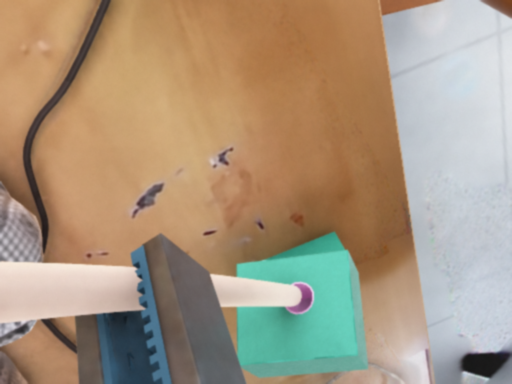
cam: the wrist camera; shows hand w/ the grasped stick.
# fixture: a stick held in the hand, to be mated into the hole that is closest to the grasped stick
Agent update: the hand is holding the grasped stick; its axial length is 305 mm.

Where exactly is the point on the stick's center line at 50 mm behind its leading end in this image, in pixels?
(263, 297)

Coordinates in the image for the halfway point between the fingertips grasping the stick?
(144, 282)

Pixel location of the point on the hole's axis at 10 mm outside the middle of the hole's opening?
(293, 292)

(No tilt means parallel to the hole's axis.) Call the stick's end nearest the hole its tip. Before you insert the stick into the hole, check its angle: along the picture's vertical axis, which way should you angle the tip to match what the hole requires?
Down

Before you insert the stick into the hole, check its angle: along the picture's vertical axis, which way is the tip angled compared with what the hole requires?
Up

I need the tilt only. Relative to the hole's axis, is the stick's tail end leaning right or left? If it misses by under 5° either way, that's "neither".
neither

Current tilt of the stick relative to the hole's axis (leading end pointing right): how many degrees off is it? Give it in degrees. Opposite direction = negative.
1.0

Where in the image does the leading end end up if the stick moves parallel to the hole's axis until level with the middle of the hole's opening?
(293, 297)

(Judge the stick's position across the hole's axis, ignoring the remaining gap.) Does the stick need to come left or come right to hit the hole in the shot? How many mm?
Right, 3 mm

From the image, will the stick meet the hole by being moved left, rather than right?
No

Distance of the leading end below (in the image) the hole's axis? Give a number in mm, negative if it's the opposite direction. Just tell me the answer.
0

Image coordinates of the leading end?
(291, 295)

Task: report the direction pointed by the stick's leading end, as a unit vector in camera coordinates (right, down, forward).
[0.30, 0.15, 0.94]
